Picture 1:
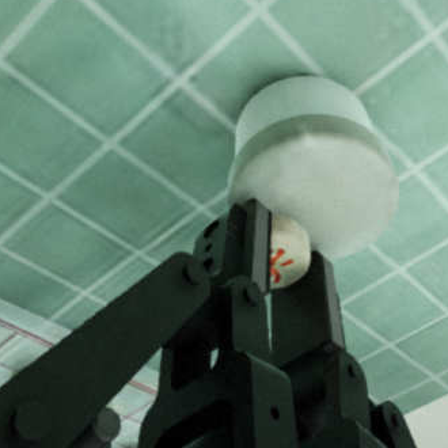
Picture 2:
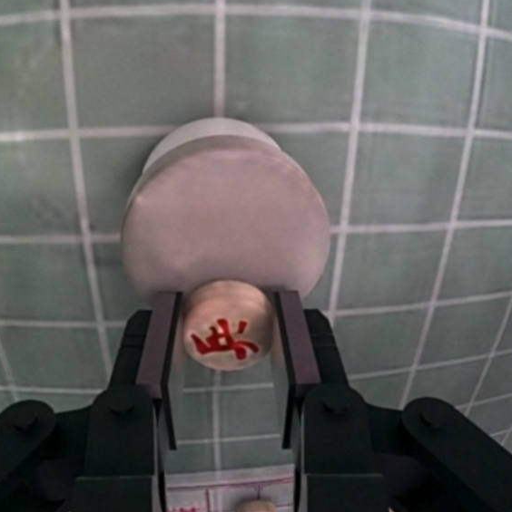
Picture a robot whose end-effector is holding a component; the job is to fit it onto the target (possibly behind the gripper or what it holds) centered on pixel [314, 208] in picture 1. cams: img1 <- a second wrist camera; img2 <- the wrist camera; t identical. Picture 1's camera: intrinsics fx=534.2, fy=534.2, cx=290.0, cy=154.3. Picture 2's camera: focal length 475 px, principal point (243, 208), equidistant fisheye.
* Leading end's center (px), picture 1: (271, 241)
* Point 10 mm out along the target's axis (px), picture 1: (318, 229)
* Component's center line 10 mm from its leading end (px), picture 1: (271, 263)
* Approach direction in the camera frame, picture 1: [-0.07, -0.59, 0.80]
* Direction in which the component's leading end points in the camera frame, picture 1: [-0.01, -0.54, 0.84]
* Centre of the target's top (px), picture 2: (227, 252)
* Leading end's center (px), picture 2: (227, 315)
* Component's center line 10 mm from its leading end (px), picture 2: (228, 338)
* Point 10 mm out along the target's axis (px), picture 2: (231, 273)
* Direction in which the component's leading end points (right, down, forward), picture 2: [-0.03, -0.42, 0.91]
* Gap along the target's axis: 1.7 mm
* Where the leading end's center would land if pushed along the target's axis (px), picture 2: (227, 311)
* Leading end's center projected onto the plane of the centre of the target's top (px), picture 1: (271, 238)
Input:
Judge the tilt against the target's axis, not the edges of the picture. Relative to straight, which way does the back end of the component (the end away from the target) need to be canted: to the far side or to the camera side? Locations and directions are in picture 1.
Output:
Far side
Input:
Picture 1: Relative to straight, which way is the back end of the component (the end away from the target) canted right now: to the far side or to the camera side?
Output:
Camera side
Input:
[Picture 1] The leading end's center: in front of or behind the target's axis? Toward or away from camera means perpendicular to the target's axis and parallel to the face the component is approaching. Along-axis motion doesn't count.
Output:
Behind
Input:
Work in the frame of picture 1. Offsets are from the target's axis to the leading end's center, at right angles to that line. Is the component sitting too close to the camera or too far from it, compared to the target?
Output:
Too far
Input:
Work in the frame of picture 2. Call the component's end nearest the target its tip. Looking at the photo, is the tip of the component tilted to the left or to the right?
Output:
To the right.
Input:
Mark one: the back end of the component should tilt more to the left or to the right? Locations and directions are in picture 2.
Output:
right
